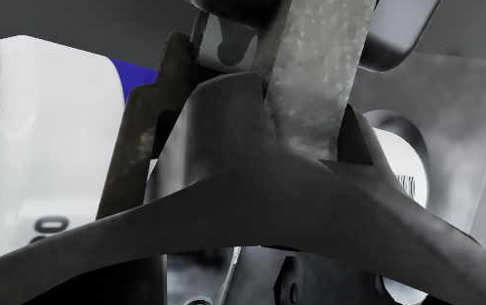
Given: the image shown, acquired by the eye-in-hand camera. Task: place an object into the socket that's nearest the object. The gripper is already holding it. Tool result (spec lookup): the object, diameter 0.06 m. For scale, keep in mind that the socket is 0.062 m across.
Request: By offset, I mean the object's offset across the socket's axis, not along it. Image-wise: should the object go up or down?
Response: Up
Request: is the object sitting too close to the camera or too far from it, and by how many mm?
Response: too close to the camera, 9 mm
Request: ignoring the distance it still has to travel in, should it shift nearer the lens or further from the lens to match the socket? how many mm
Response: further from the lens, 9 mm
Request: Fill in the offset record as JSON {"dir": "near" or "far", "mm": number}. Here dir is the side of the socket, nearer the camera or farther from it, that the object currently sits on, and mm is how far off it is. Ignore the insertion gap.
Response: {"dir": "near", "mm": 9}
